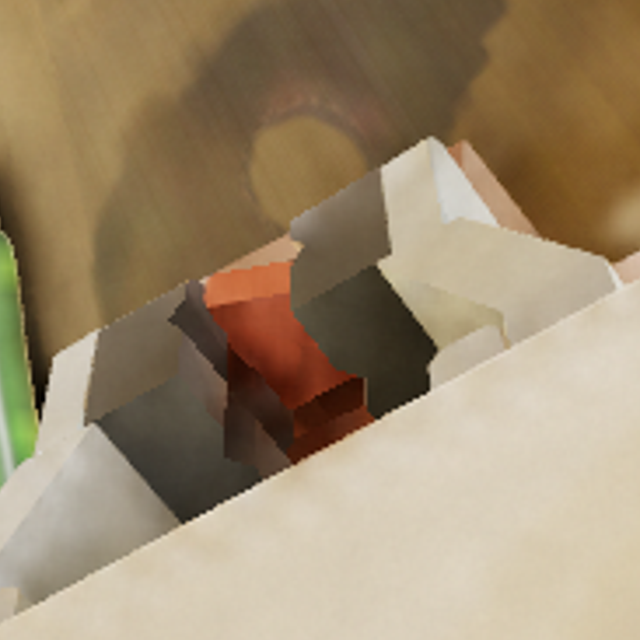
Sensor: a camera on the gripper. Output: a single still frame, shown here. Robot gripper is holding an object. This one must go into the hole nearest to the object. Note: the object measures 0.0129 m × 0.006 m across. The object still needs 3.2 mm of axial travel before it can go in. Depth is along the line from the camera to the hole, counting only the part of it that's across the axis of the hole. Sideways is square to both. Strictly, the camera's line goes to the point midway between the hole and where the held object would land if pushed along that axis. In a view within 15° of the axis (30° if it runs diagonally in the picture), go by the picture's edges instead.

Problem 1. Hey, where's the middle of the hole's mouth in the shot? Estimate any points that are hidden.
[343, 385]
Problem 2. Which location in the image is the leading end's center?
[341, 370]
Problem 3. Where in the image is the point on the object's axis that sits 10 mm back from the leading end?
[276, 298]
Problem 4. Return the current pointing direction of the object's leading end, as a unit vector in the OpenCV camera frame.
[0.60, 0.72, 0.35]
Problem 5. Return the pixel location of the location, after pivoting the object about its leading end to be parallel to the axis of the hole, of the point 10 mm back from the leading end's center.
[277, 295]
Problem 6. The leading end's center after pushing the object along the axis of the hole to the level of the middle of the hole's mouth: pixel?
[361, 393]
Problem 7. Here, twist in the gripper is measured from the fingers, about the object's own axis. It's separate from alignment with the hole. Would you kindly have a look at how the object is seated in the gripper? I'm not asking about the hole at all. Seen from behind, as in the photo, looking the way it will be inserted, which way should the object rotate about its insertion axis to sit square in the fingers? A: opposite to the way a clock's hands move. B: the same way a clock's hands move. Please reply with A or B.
A
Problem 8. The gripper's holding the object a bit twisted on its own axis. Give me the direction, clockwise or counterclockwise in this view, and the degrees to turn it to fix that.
Counterclockwise, 6°
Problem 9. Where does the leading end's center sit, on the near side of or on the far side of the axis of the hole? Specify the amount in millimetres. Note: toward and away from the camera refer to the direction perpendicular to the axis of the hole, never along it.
near side, 3 mm
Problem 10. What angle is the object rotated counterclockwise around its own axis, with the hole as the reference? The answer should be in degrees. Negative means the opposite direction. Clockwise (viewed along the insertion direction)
3
